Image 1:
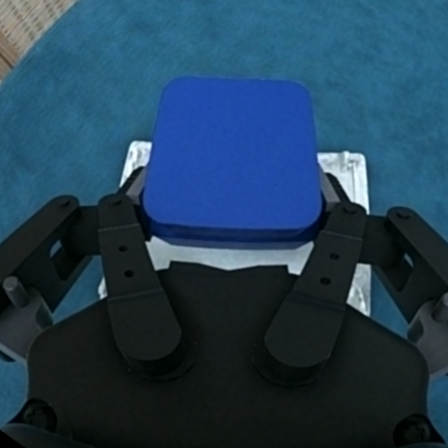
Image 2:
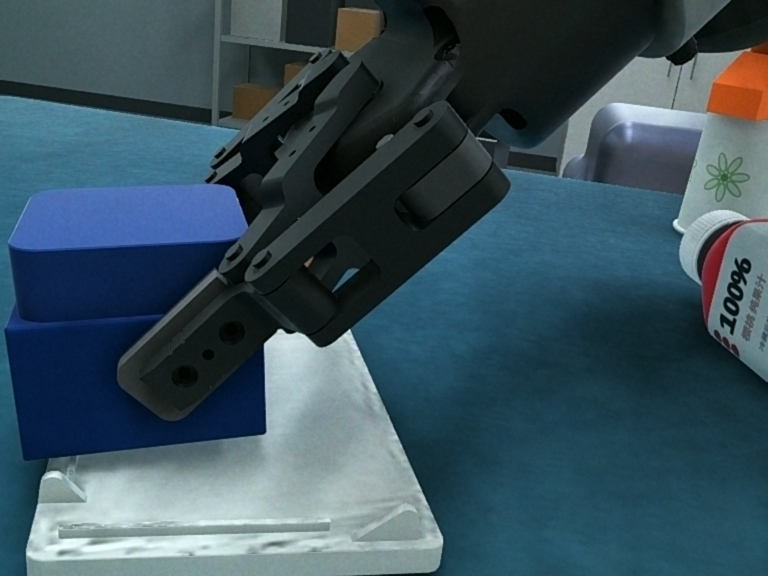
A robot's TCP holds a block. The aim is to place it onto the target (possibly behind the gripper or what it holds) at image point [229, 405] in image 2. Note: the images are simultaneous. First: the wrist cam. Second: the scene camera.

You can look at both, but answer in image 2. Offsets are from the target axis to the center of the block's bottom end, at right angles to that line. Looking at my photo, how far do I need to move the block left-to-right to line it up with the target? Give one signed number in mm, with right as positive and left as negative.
+24.6 mm
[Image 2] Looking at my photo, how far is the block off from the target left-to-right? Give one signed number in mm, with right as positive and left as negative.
-24.6 mm
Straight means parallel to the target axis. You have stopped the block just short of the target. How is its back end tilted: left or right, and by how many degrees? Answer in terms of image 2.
Left, 4.3°
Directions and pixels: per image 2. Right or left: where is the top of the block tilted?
left
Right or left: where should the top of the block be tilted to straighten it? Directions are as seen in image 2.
right
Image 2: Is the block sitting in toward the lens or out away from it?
in
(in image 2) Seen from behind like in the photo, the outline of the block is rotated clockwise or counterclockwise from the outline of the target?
counterclockwise
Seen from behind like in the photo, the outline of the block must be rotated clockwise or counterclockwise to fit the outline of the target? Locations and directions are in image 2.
clockwise
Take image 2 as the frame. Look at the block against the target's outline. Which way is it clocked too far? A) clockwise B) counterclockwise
B
